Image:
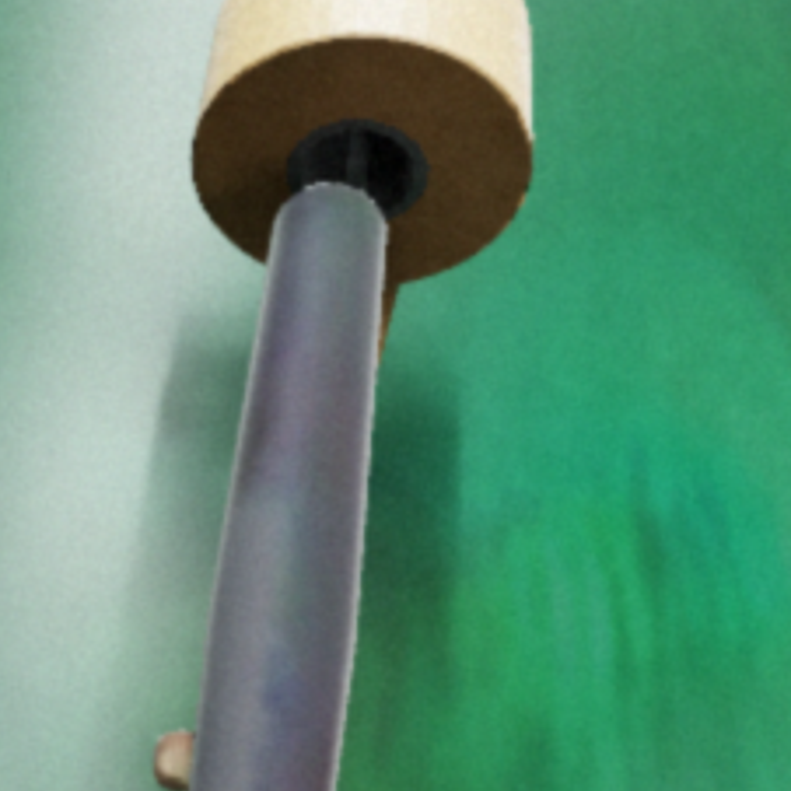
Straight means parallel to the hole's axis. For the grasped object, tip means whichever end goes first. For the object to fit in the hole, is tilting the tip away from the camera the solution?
No
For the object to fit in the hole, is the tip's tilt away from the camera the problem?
Yes
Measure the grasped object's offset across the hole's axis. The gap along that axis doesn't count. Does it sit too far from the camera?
Yes.
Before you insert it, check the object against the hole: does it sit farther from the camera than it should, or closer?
Farther
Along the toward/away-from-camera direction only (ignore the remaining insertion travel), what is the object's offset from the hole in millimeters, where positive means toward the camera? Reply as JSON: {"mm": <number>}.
{"mm": -3}
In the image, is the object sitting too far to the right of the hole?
No
